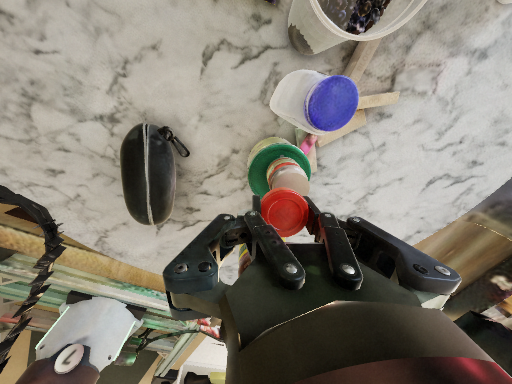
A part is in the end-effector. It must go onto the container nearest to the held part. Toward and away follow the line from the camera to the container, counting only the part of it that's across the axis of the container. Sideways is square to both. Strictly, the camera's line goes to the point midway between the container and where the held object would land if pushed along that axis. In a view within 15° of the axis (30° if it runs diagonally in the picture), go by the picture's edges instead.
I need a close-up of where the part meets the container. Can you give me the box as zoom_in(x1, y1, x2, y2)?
zoom_in(200, 130, 320, 250)
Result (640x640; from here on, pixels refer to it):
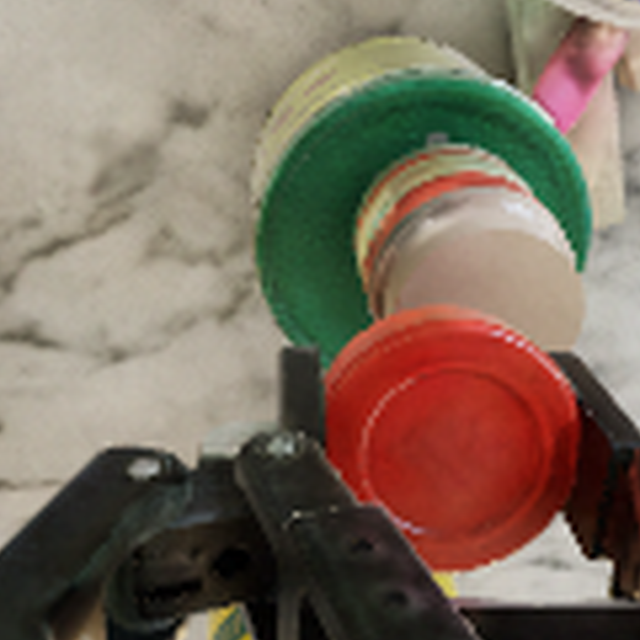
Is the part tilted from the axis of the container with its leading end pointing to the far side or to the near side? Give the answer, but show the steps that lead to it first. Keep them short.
Leading end at (435, 426)
10 mm back along its center line: (446, 446)
If it were straight, that would be at (447, 458)
The difference has a component of 10.7 px to the near side
At about 4.92 px/mm, that's 10.7 / 4.92 = 2.2 mm
Its back end leans asin(2.2 / 10) = 13° that way, so its leading end points to the far side
Answer: Far side
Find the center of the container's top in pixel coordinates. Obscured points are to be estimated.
(489, 320)
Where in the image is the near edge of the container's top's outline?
(454, 238)
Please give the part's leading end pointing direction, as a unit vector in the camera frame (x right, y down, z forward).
[-0.03, -0.24, 0.97]
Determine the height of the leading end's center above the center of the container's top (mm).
28.8
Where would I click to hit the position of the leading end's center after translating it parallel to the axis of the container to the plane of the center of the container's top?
(408, 349)
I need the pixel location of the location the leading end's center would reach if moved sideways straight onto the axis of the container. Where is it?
(530, 393)
